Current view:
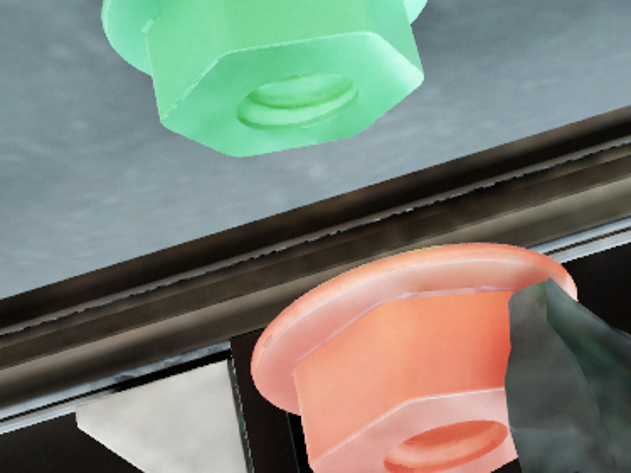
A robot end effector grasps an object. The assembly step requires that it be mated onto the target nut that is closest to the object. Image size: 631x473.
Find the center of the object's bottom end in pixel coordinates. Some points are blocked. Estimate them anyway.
(417, 331)

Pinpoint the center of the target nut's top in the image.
(298, 104)

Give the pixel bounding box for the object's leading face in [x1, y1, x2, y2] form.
[249, 238, 573, 405]

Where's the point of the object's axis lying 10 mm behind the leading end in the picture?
(439, 421)

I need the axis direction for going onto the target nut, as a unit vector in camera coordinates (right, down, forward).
[-0.27, -0.90, 0.35]

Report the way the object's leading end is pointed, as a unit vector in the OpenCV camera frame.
[-0.26, -0.77, 0.58]

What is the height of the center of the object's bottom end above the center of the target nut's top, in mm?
23 mm

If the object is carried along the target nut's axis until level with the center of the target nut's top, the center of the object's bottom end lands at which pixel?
(366, 133)

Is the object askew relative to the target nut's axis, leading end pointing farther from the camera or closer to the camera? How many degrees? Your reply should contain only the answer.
farther, 15°

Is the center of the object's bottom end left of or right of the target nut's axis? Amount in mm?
right, 6 mm

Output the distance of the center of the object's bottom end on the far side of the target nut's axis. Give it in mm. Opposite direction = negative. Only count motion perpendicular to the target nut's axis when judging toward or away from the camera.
12

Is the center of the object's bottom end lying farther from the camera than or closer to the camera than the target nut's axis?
farther

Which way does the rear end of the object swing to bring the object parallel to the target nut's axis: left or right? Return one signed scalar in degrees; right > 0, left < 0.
1
